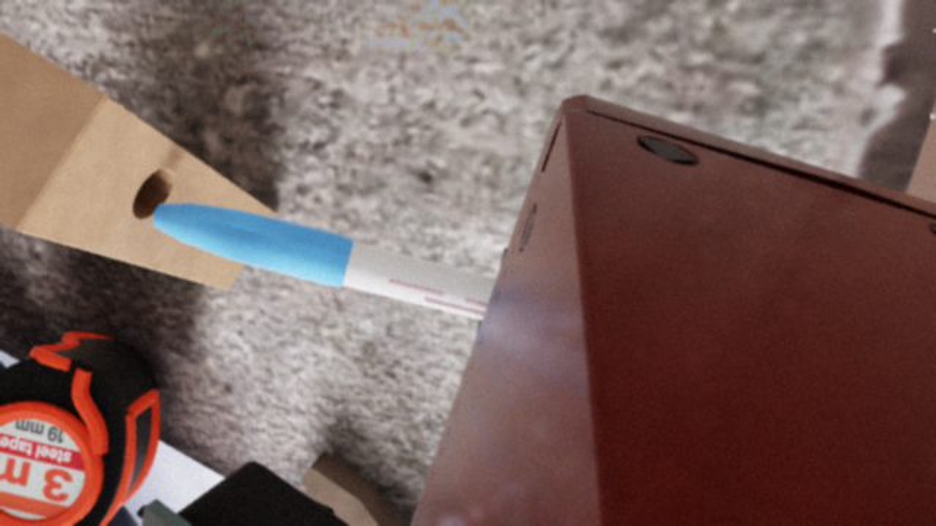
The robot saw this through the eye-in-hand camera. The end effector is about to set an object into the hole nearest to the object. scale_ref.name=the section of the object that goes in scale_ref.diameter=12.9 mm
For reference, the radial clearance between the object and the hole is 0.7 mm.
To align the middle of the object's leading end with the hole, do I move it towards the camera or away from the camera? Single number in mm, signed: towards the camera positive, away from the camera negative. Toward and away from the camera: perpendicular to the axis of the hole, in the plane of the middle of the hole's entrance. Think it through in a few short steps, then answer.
Leading end at [153, 213], hole at [153, 193]
Gap along the axis ≈ 3.3 mm
Pushed straight in, it lands at [142, 207]
Its miss has a component of 2.0 px towards the camera
Scale that way ≈ 1.99 px/mm
Offset = 2.0 / 1.99 = 1.0 mm
=> -1.0
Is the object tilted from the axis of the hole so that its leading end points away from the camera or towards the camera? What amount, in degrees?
10 deg towards
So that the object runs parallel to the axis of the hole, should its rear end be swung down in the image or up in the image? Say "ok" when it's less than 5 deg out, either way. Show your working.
Leading end at [153, 213]
50 mm back along its center line: [353, 265]
If it were straight, that would be at [325, 318]
The difference has a component of 61.2 px up in the image
At about 4.12 px/mm, that's 61.2 / 4.12 = 14.9 mm
Its rear end leans asin(14.9 / 50) = 17° that way, so its leading end points down in the image
=> Down
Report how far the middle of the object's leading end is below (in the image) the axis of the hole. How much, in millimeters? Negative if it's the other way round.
+4.3
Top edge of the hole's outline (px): [170, 169]
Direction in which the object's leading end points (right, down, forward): [-0.96, -0.25, -0.12]
